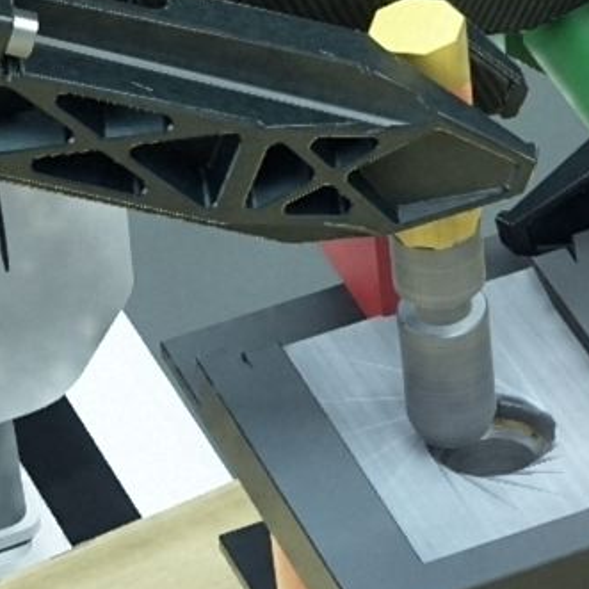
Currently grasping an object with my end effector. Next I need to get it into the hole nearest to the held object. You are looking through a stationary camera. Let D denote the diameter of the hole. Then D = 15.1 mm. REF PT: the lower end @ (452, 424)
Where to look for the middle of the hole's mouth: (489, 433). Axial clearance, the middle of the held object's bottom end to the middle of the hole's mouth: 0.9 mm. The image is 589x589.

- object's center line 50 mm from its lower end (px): (425, 126)
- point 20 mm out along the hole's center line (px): (479, 316)
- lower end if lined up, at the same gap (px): (489, 428)
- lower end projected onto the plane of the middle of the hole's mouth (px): (453, 429)
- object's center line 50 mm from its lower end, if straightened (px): (424, 123)
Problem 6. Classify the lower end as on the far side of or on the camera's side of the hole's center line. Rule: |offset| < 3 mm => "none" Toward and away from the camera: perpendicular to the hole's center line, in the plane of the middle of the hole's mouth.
none
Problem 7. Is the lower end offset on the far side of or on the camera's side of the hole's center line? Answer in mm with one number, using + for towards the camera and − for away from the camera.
-1.6
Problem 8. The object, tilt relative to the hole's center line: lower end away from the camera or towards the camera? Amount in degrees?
away, 1°
